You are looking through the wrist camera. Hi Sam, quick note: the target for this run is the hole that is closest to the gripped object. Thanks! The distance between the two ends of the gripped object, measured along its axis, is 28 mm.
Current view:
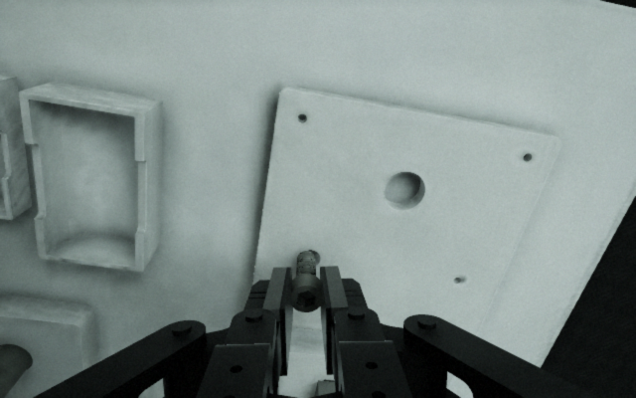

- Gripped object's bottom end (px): [306, 258]
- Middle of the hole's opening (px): [310, 258]
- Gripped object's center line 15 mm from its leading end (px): [306, 279]
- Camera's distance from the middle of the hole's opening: 18.0 cm
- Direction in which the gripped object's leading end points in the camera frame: [-0.03, -0.40, 0.92]
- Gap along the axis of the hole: 2.6 mm
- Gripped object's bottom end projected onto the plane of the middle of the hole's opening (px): [306, 255]
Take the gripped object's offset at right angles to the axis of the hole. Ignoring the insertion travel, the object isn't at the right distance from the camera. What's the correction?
Move it farther from the camera.
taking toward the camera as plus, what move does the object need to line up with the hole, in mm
-1.8 mm
